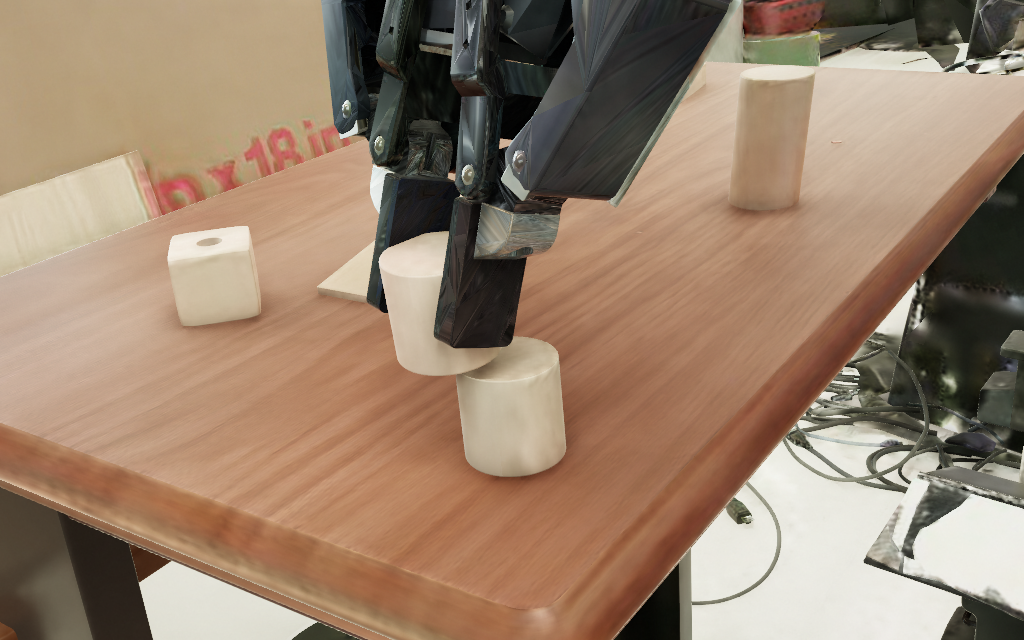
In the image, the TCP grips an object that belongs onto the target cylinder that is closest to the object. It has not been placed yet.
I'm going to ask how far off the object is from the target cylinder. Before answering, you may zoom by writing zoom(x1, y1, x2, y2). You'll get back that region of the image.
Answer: zoom(320, 120, 650, 450)
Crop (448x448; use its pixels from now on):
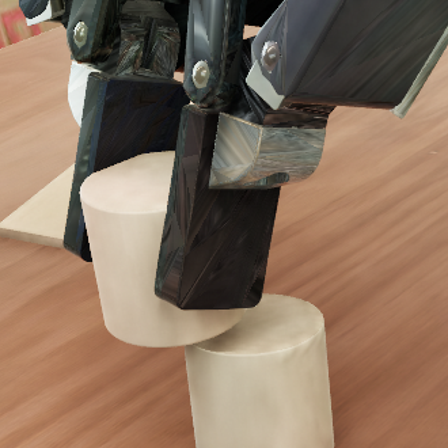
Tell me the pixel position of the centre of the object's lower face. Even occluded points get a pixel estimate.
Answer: [176, 312]
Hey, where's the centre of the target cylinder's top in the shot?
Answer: [252, 322]
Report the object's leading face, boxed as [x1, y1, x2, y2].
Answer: [105, 279, 247, 348]
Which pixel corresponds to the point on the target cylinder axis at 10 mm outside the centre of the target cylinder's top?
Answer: [249, 276]
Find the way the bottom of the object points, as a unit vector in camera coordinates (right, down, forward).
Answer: [0.11, 0.89, 0.45]
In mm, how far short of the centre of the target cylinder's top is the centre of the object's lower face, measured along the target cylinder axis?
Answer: 3.2 mm
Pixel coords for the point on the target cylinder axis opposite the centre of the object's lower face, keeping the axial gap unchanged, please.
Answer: [251, 307]
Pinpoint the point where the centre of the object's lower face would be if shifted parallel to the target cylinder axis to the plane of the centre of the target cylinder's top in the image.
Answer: [177, 327]
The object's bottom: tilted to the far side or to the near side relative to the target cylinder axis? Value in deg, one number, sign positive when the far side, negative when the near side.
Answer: 3
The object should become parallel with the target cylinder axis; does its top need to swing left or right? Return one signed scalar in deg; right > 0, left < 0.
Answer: 3
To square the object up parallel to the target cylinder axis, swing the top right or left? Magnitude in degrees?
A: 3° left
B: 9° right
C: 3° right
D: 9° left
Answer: C
